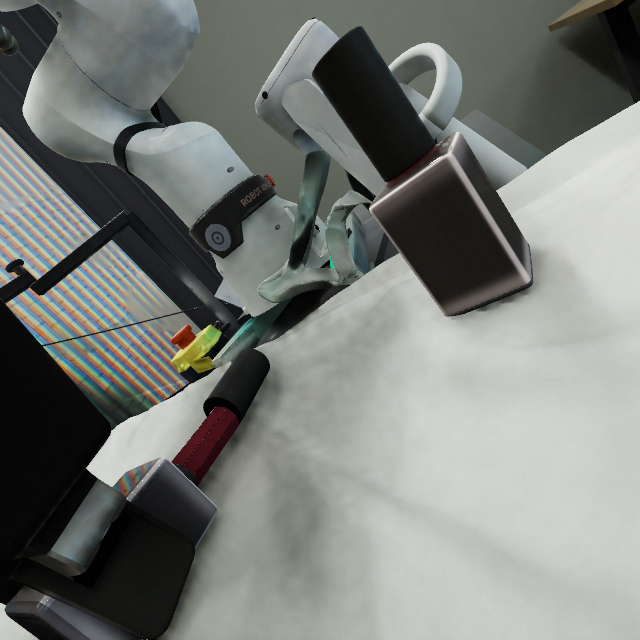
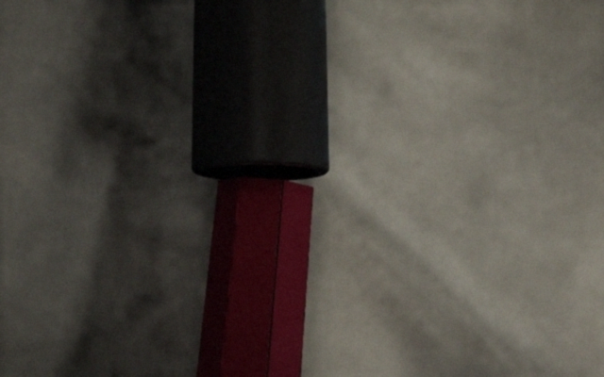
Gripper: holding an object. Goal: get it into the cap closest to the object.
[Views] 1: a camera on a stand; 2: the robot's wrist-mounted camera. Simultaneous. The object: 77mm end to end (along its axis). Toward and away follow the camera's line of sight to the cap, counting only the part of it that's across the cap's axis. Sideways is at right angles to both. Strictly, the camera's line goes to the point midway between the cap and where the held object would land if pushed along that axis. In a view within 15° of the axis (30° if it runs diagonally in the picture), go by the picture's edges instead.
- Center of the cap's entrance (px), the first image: (222, 413)
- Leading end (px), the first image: (225, 418)
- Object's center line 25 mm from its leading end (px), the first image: (187, 468)
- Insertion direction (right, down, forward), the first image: [0.22, -0.50, 0.84]
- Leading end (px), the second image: (267, 187)
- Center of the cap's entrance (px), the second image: (261, 173)
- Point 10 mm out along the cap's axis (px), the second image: (261, 254)
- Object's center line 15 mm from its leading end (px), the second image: (256, 306)
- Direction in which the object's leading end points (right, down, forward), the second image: [0.07, -0.98, 0.17]
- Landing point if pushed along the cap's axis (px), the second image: (267, 175)
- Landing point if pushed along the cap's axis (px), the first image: (226, 415)

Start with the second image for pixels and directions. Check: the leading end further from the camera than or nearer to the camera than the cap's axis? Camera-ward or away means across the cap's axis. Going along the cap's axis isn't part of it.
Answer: Further

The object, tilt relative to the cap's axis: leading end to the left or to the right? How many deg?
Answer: 5.1 deg right

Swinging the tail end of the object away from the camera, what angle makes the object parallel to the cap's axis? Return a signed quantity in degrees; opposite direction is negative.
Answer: 3.6

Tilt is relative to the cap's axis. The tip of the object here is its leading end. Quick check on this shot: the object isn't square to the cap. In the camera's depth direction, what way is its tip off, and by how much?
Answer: Away from the camera, 3.6°

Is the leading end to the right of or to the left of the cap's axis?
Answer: Right
